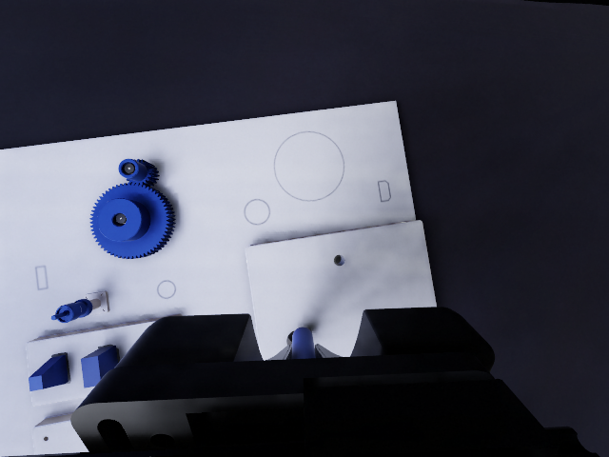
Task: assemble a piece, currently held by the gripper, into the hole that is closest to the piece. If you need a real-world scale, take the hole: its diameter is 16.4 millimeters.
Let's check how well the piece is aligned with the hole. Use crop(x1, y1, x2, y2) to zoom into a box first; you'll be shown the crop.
crop(250, 280, 350, 380)
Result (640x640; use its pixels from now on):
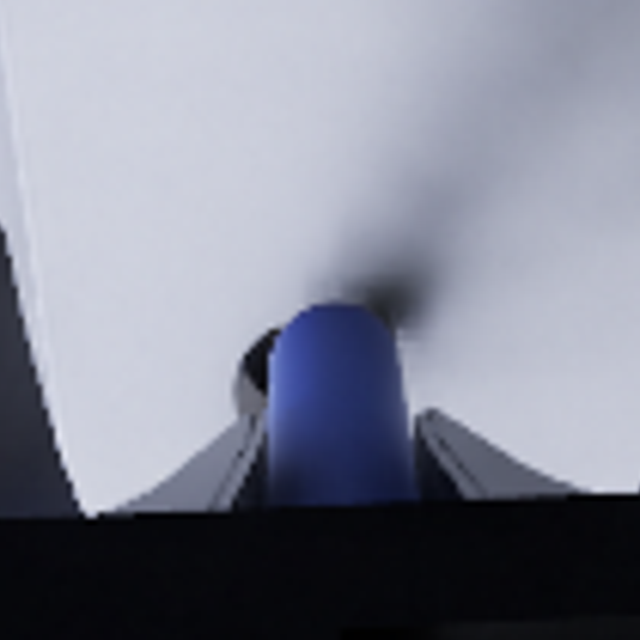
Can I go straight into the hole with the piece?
No. Move the piece 4 mm left and 6 mm away from the camera. Then guide it straight in.
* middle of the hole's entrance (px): (301, 391)
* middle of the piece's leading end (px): (335, 366)
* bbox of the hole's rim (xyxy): [234, 323, 367, 458]
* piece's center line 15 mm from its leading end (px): (338, 428)
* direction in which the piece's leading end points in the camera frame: [-0.03, 0.04, 1.00]
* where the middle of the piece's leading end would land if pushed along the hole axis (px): (333, 340)
